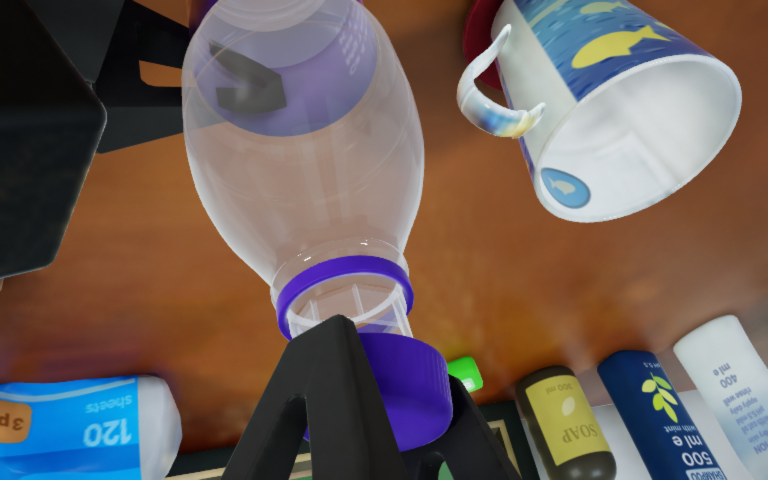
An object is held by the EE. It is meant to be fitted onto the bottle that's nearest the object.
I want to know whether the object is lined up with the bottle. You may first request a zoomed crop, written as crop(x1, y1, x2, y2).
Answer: crop(260, 190, 550, 480)
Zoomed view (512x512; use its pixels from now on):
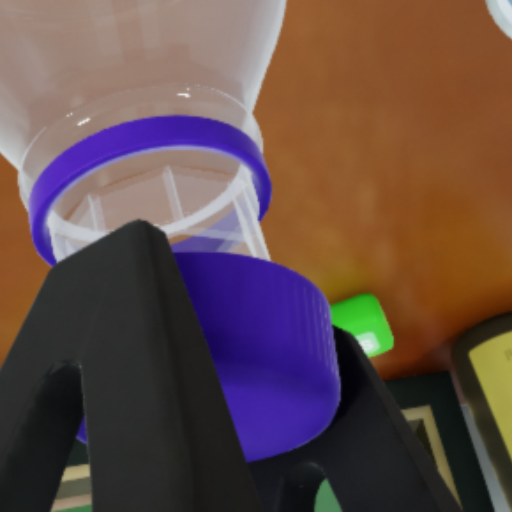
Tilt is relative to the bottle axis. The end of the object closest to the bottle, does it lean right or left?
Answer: It leans right.
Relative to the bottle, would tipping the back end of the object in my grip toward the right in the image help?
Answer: Yes
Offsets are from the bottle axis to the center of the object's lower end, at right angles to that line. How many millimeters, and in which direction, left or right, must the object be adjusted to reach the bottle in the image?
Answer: 2.0 mm, left
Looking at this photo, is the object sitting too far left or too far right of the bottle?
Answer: It's sitting too far right.
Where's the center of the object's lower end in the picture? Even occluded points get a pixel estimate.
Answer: (197, 320)
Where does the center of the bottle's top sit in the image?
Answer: (171, 288)
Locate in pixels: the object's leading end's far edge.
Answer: (209, 378)
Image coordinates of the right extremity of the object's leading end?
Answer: (330, 311)
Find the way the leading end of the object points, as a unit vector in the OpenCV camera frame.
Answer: [-0.02, -0.77, 0.64]
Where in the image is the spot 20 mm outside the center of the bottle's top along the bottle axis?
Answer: (210, 457)
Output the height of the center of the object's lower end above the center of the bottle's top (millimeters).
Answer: 4.8
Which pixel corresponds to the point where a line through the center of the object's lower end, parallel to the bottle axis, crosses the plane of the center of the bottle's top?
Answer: (188, 283)
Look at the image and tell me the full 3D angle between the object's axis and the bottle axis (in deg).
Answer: 12.0
